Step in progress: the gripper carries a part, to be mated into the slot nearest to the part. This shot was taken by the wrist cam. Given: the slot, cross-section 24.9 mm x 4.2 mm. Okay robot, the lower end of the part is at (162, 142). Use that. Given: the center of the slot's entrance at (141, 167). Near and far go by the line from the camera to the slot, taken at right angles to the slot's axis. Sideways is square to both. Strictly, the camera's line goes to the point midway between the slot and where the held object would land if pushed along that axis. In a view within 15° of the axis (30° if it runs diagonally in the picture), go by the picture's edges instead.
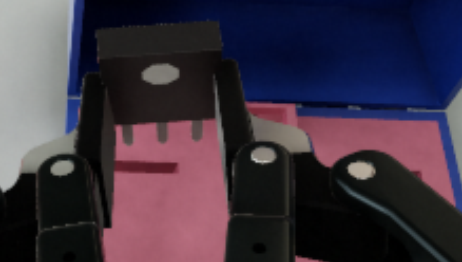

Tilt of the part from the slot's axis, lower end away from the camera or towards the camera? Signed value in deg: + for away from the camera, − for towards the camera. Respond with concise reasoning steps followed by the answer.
Lower end at (162, 142)
50 mm back along its center line: (158, 48)
If it were straight, that would be at (192, 68)
The difference has a component of 9.1 px away from the camera
At about 3.6 px/mm, that's 9.1 / 3.6 = 2.5 mm
Its rear end leans asin(2.5 / 50) = 3° that way, so its lower end points towards the camera
=> -3

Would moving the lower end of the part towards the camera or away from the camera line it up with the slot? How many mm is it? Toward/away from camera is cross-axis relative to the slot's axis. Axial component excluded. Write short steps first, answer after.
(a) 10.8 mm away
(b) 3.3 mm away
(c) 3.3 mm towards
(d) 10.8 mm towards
Lower end at (162, 142), slot at (141, 167)
Gap along the axis ≈ 34.5 mm
Pushed straight in, it lands at (147, 179)
Its miss has a component of 9.2 px towards the camera
Scale that way ≈ 2.82 px/mm
Offset = 9.2 / 2.82 = 3.3 mm
=> b

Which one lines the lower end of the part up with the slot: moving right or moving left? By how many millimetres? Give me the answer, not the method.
3.3 mm left

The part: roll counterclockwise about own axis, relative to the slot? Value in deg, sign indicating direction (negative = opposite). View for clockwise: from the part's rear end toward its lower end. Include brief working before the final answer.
Across its lower end, its midline runs from (126, 144) to (199, 140)
Matched to the slot, that would run from (126, 143) to (199, 141)
So it's rolled about 2° counterclockwise
=> +2

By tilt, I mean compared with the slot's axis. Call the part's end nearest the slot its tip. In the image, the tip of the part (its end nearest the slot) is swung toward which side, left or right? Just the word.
right

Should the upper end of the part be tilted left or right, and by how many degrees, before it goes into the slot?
Right, 11 degrees

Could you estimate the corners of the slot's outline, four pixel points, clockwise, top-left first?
(105, 159), (178, 162), (178, 174), (105, 171)

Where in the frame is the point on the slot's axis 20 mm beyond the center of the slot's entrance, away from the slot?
(149, 146)

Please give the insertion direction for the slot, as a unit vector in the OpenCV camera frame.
[-0.06, 0.49, 0.87]

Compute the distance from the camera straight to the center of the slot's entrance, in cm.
27.3 cm

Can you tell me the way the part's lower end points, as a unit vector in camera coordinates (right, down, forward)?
[0.10, 0.59, 0.80]

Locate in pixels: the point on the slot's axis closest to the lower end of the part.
(155, 128)
